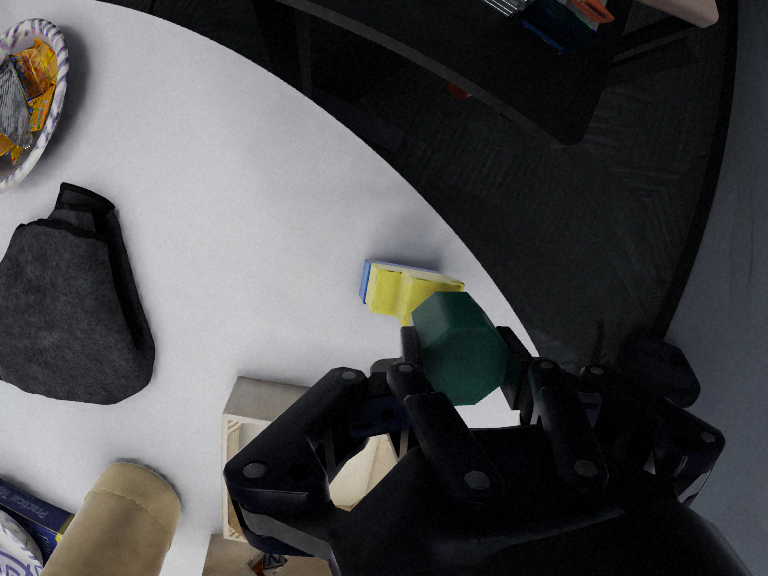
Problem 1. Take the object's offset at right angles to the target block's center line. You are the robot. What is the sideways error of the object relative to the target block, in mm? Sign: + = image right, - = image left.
-2 mm
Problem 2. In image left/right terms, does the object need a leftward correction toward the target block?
No
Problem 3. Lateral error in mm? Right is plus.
-2 mm
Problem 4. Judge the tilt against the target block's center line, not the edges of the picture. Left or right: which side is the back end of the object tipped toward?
Left
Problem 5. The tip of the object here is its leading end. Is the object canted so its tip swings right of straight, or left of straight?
Right
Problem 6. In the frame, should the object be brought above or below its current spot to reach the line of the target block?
Above
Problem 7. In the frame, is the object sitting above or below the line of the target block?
Below
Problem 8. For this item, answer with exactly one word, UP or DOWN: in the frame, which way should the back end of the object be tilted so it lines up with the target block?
UP
